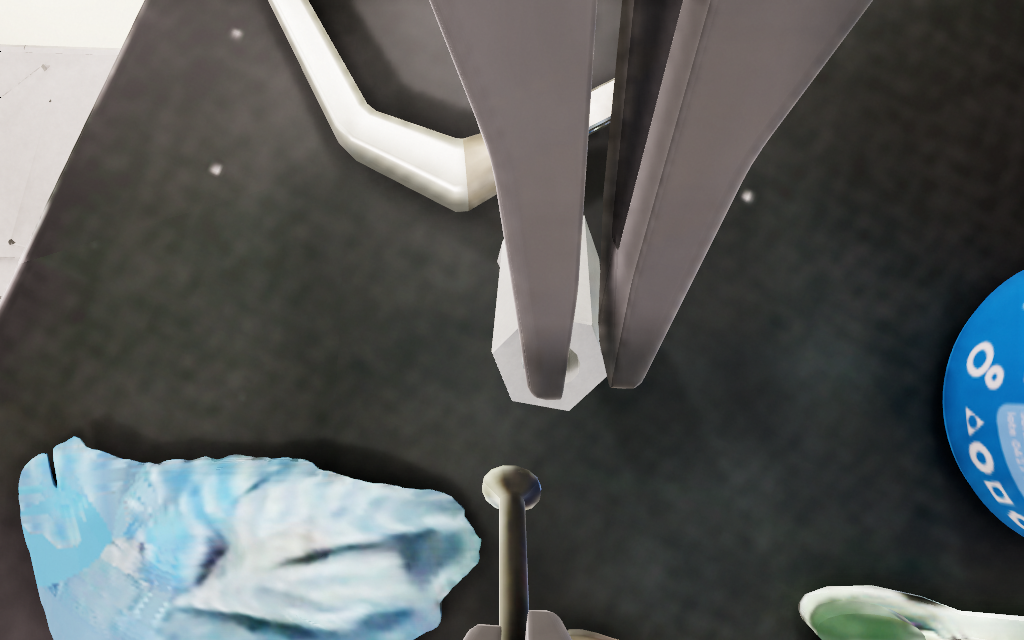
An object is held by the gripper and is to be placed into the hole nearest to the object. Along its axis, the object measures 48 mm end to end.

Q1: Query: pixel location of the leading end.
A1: (511, 485)

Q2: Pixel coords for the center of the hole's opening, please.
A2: (550, 363)

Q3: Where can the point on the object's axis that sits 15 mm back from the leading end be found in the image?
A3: (508, 559)

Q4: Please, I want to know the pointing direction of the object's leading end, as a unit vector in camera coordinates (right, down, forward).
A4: [0.02, -0.47, 0.88]

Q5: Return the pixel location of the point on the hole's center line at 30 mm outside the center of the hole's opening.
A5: (550, 480)

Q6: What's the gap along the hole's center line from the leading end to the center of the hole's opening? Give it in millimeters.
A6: 28 mm

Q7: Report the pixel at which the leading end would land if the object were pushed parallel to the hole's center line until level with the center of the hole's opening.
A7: (517, 375)

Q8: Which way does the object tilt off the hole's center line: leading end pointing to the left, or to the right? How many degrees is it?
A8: 0.6° left

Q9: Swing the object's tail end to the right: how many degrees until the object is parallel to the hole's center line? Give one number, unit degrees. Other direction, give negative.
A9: -0.6

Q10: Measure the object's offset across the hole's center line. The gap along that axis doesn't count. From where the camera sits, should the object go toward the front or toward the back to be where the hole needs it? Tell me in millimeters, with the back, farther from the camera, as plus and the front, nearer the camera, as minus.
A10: -2 mm

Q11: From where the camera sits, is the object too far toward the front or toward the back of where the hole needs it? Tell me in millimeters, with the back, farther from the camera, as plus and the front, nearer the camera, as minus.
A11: +2 mm

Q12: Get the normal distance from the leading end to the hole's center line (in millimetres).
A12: 6
